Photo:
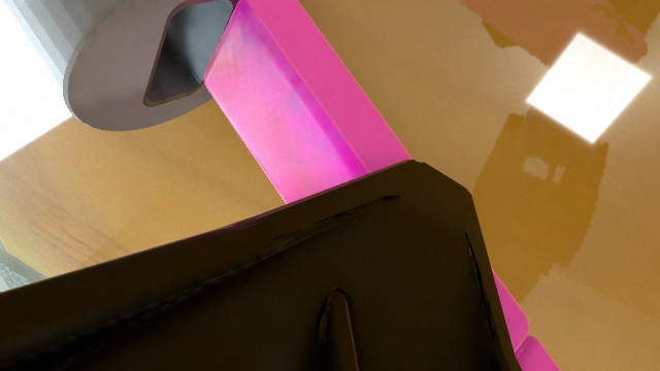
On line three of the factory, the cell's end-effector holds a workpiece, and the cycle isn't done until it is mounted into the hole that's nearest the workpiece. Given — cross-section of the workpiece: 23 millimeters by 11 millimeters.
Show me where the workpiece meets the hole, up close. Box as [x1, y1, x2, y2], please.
[30, 0, 360, 330]
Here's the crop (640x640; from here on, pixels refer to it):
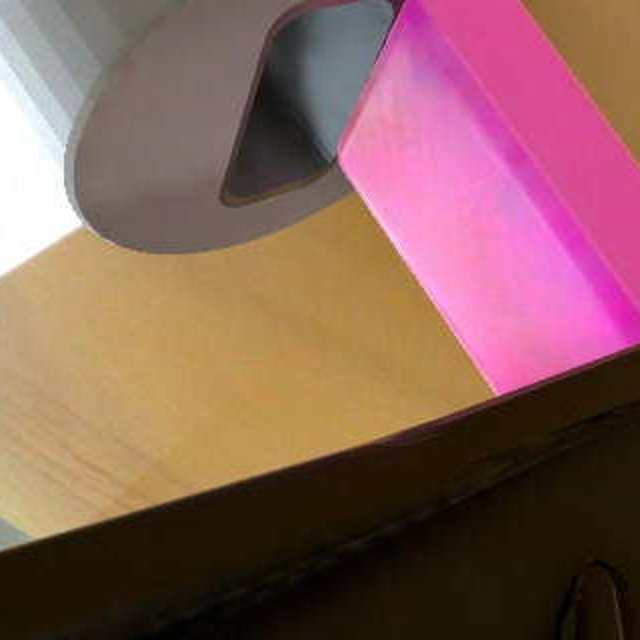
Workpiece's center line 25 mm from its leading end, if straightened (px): (573, 286)
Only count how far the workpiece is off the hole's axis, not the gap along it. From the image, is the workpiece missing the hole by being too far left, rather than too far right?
No
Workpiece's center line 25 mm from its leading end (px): (568, 292)
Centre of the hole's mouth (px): (307, 105)
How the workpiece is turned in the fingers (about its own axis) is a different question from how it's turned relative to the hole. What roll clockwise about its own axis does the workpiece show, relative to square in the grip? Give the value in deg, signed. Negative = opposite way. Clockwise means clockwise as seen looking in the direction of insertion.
-9
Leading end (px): (405, 60)
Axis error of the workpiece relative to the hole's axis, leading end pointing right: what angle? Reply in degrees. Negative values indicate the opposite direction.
1
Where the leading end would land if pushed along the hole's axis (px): (392, 44)
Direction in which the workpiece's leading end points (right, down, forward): [-0.57, -0.81, 0.11]
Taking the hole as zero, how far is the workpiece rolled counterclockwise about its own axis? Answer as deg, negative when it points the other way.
1
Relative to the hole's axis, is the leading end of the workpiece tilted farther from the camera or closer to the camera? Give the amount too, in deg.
Closer, 2°
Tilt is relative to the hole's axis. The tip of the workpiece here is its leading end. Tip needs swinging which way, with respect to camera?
Away from the camera.
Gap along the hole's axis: 2 mm
